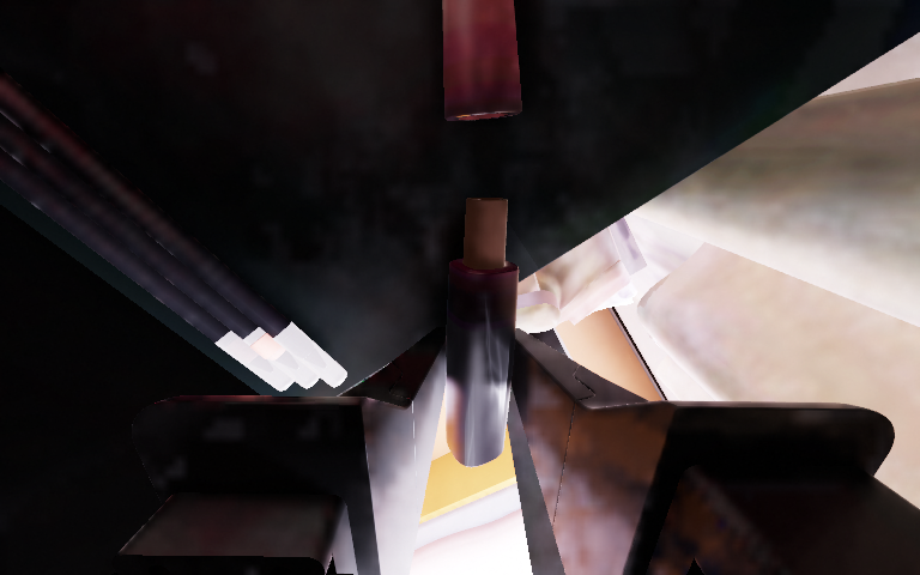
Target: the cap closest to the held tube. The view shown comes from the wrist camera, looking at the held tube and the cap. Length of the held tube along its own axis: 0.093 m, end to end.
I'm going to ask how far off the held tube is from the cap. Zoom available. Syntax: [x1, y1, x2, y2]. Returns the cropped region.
[340, 60, 670, 390]
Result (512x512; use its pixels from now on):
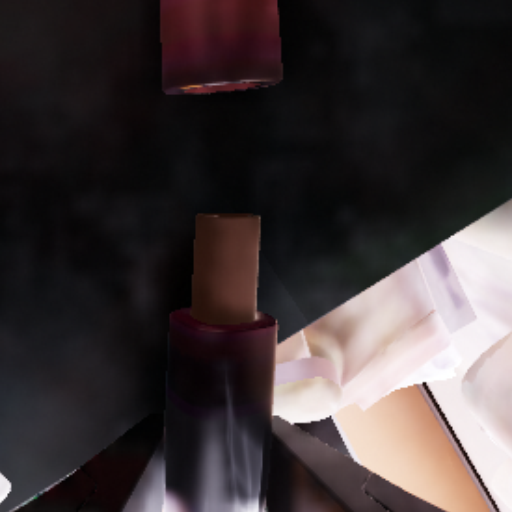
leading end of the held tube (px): x=228, y=214
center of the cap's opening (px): x=222, y=88
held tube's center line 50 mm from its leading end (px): x=216, y=450
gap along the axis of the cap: 19.9 mm
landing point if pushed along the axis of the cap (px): x=222, y=88
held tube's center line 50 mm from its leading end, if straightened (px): x=237, y=440
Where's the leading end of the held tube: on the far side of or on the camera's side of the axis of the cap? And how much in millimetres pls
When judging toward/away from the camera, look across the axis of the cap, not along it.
Hard to tell from this view: somewhere between 8.0 mm to the camera's side and 6.0 mm to the far side. I'd look again from closer, or from another side.
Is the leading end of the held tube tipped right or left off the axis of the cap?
right
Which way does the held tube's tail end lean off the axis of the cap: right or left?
left
